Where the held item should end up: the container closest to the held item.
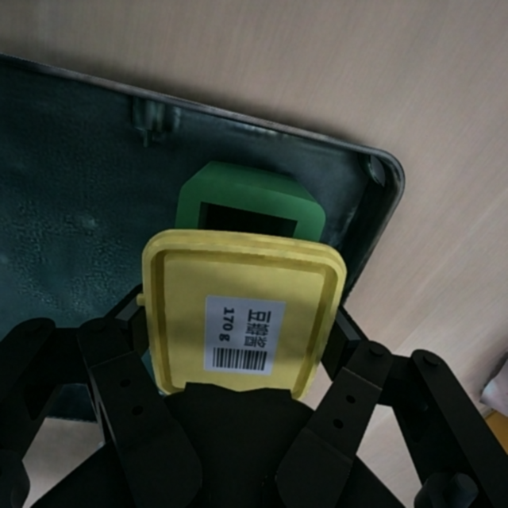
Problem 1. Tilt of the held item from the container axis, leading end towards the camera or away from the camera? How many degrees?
0 degrees
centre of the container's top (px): (240, 266)
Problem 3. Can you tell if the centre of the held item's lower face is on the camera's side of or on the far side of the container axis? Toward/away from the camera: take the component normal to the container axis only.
far side
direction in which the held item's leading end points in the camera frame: [0.01, -0.52, 0.85]
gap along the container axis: 35 mm
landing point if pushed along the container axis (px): (238, 277)
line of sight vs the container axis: 34 degrees
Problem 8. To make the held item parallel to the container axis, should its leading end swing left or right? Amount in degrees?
0 degrees
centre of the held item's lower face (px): (235, 326)
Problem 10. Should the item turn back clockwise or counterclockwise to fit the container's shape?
clockwise
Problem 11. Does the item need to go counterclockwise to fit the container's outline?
No
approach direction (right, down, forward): [0.00, -0.52, 0.85]
